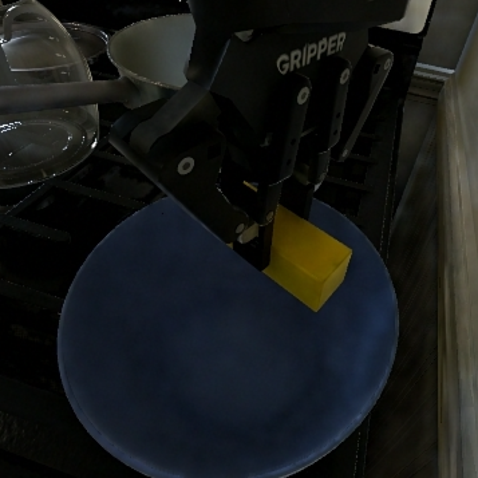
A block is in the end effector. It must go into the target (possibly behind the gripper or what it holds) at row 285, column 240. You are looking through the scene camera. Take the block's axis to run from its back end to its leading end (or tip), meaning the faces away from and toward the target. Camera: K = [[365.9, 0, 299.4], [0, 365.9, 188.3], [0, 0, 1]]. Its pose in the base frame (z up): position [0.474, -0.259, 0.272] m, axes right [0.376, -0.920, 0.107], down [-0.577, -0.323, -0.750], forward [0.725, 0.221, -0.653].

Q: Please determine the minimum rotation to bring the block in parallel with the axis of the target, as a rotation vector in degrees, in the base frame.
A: [0, 1, 0]
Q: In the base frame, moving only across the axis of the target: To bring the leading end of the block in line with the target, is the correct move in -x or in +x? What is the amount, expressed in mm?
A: 25.7 mm -x
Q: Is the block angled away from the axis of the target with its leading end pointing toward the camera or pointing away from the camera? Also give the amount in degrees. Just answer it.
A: 1° away
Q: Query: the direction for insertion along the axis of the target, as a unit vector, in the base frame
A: [0.00, 0.00, -1.00]
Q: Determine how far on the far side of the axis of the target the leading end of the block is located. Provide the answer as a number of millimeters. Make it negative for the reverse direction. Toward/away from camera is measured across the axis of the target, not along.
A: +20.3
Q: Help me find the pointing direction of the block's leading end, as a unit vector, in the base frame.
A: [0.02, 0.00, -1.00]
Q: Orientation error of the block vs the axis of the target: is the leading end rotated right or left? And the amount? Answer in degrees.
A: 1° right
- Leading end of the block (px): (273, 255)
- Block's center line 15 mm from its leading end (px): (274, 238)
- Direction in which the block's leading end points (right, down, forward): [-0.10, 0.74, 0.67]
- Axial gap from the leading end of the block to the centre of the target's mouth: 0.8 mm
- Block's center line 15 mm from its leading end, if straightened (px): (274, 237)
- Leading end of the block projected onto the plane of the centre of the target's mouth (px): (273, 255)
